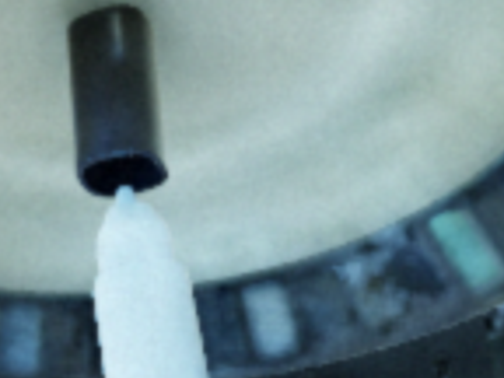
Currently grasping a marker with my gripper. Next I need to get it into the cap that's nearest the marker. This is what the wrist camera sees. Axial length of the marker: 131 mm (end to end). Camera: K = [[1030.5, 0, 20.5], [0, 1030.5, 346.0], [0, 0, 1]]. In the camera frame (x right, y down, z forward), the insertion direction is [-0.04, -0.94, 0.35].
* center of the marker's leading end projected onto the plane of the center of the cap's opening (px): [123, 178]

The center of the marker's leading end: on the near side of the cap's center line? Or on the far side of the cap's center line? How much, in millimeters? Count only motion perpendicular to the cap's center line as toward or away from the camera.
far side, 1.6 mm
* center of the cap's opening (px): [122, 175]

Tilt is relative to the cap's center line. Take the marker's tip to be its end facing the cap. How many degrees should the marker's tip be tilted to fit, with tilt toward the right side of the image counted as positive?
3°

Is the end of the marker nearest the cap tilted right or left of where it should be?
left
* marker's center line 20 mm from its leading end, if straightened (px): [132, 279]
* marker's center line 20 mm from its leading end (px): [137, 267]

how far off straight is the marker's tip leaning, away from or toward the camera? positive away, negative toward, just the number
+12°

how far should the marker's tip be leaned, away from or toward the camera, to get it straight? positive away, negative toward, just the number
-12°
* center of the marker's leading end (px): [124, 189]

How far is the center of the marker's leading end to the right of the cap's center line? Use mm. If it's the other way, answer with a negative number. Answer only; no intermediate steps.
0.2
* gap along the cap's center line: 2.5 mm
